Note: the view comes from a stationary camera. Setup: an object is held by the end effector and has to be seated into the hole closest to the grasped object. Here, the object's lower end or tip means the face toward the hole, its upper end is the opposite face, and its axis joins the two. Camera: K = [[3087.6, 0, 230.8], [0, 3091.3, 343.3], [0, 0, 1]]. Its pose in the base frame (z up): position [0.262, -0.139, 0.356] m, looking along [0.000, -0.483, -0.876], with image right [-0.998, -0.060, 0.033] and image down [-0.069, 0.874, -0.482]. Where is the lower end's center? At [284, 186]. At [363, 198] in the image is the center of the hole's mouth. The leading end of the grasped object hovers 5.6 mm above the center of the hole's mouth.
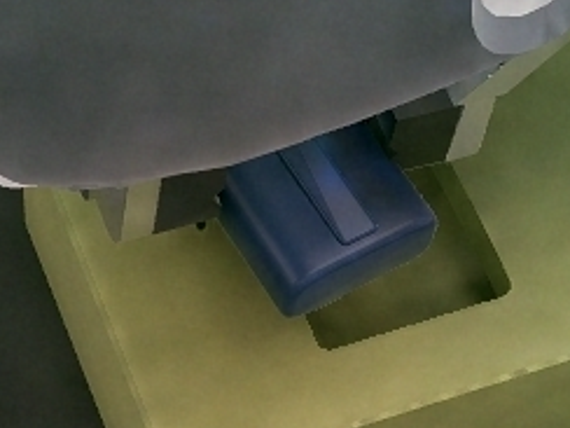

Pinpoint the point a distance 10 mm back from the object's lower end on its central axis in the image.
[293, 150]
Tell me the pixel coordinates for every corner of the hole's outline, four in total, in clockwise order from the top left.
[215, 108], [402, 53], [515, 292], [321, 352]
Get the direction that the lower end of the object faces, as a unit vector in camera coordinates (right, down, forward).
[-0.12, 0.46, 0.88]
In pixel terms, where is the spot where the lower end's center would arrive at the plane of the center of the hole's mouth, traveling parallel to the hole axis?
[282, 208]
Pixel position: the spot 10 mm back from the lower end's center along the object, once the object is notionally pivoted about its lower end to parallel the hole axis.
[287, 148]
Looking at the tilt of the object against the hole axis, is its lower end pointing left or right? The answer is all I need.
left
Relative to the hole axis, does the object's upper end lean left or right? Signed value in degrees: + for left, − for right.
-5.0
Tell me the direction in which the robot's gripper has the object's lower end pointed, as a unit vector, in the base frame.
[0.09, -0.02, -1.00]
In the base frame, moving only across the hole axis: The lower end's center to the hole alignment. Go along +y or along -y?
-y
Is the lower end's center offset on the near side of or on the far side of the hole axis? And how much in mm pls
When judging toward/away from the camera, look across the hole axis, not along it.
near side, 3 mm
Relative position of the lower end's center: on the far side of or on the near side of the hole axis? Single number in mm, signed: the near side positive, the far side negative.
+3
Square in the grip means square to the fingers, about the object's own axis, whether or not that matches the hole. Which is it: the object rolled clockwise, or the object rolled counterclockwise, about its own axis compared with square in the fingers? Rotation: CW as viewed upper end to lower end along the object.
counterclockwise
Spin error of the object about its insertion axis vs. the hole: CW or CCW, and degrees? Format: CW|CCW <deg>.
CCW 11.8
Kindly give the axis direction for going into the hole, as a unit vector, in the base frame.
[0.00, 0.00, -1.00]
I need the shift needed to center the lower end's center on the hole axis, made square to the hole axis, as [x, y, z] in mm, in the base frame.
[-11.3, -2.4, 0.0]
